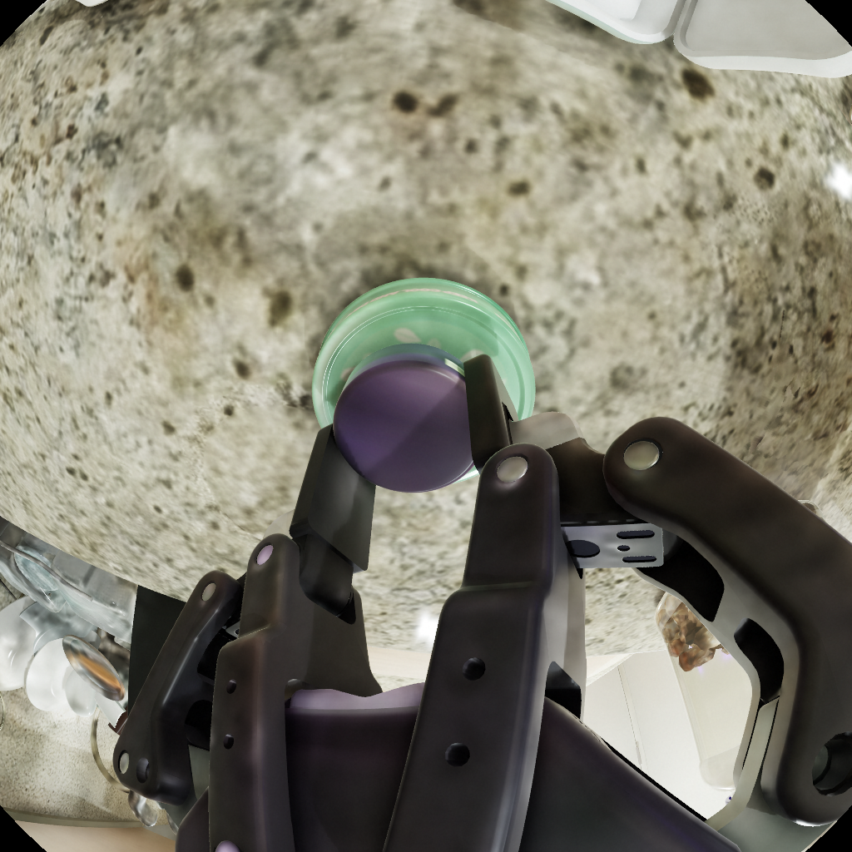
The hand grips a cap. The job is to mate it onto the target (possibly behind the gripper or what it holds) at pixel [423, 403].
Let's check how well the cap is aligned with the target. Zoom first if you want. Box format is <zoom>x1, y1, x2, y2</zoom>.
<zoom>110, 170, 600, 660</zoom>
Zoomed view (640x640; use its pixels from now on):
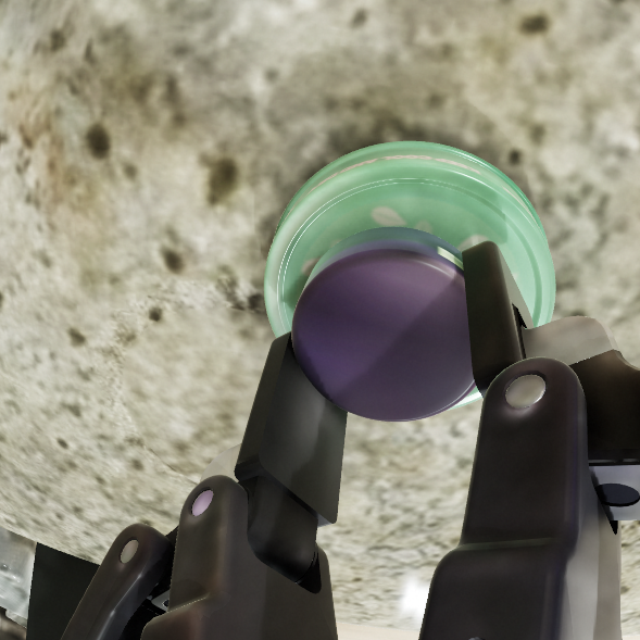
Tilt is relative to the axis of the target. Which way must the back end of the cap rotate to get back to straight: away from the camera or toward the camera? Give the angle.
Away from the camera, 2°
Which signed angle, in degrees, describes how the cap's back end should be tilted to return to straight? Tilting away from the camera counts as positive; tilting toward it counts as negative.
+2°
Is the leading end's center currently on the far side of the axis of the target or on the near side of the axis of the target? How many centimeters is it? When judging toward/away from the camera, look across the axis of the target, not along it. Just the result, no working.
Near side, 0.25 cm
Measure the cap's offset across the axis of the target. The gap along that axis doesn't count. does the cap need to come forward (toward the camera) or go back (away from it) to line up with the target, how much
back, 2.5 mm
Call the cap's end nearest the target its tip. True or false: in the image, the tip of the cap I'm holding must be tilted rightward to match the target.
False
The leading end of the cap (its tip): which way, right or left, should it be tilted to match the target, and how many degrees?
Left, 2°
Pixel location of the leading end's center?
[395, 313]
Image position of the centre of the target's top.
[409, 305]
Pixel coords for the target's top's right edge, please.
[554, 312]
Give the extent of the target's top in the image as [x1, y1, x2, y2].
[262, 160, 556, 414]
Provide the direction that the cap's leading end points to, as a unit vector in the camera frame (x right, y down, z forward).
[0.03, -0.53, 0.85]
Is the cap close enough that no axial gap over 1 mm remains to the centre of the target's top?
No
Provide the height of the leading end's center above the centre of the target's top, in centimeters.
0.73 cm
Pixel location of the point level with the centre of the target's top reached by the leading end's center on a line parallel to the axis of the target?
[396, 296]
